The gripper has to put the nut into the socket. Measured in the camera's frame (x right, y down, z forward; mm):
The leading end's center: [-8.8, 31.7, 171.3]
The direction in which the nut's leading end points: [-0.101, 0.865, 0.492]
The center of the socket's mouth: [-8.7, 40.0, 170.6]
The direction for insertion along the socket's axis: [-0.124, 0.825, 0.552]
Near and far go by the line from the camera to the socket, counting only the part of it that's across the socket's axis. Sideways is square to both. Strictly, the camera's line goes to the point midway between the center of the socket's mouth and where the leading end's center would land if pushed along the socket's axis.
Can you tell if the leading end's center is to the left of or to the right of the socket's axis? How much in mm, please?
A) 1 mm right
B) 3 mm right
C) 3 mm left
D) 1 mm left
D

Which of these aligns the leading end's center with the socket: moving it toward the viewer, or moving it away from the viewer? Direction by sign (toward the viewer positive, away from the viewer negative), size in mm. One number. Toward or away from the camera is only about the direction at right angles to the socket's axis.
5

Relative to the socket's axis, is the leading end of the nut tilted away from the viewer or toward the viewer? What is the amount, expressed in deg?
toward, 4.1°

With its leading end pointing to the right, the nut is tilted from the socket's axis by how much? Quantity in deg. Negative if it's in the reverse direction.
1.5
